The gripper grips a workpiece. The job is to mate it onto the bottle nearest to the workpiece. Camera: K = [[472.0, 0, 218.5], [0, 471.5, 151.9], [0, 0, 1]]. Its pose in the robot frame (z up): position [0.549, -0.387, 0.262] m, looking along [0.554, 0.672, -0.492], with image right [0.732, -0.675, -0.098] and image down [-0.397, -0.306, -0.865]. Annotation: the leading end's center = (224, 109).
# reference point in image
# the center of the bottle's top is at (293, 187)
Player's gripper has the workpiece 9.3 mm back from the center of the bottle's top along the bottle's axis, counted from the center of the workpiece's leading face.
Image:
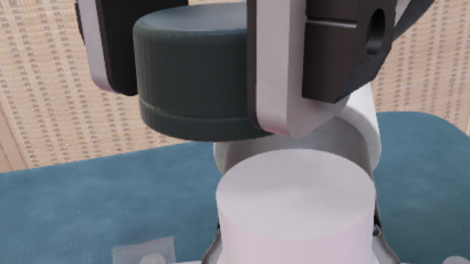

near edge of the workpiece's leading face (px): (221, 144)
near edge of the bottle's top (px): (302, 238)
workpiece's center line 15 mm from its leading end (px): (221, 29)
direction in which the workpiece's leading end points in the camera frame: [0.05, 0.90, 0.43]
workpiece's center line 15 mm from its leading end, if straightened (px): (216, 31)
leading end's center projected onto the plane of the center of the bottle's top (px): (228, 151)
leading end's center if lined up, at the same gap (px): (292, 139)

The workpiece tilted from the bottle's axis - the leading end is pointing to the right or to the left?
left

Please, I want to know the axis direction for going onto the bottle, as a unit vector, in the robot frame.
[0.00, 0.00, -1.00]

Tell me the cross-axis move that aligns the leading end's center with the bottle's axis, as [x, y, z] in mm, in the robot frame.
[-1.7, -18.0, 0.0]

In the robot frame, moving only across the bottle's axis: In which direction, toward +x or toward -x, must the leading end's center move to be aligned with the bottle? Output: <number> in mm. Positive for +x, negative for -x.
-1.7

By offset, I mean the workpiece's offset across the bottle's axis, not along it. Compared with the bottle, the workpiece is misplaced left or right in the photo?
Left

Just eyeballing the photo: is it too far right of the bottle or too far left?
It's too far left.

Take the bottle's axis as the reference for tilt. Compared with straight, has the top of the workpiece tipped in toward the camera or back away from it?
It has tipped 4 degrees back away from the camera.

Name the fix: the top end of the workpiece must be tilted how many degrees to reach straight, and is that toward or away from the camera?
4 degrees toward the camera

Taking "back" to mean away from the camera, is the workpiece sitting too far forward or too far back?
too far back

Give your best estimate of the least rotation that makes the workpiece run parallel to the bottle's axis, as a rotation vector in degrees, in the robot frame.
[1, -5, 0]
